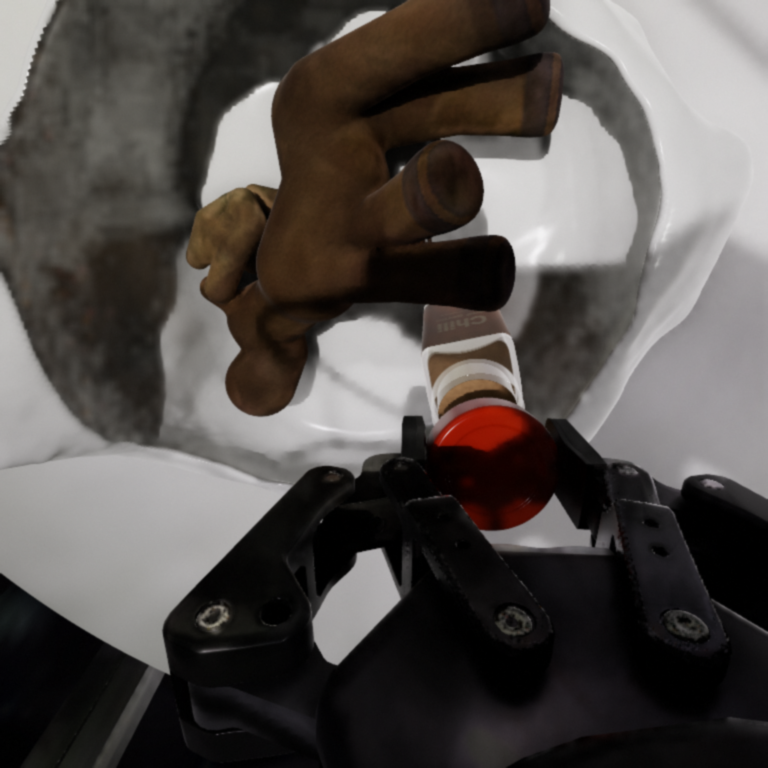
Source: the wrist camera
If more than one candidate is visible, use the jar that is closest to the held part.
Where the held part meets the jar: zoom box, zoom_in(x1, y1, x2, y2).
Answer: zoom_in(370, 330, 580, 540)
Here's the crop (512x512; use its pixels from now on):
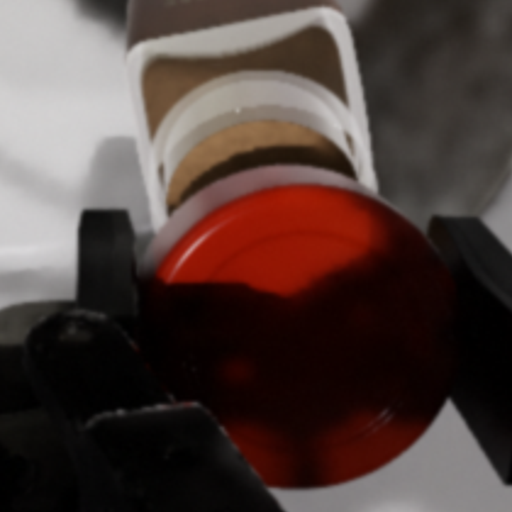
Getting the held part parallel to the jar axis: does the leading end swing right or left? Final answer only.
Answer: Right
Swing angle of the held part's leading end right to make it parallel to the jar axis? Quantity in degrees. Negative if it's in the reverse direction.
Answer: 7
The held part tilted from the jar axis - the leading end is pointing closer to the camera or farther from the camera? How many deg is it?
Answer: 17° farther
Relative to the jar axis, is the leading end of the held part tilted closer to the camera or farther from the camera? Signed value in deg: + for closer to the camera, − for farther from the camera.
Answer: -17
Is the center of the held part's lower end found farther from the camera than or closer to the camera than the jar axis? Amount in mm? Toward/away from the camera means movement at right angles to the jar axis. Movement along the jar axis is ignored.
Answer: 2.0 mm farther
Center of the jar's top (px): [262, 206]
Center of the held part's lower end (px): [281, 309]
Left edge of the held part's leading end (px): [134, 335]
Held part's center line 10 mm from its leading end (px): [294, 331]
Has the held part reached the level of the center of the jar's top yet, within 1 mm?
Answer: No
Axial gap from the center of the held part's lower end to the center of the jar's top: 26.8 mm
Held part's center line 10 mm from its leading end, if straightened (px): [288, 351]
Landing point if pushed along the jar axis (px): [265, 215]
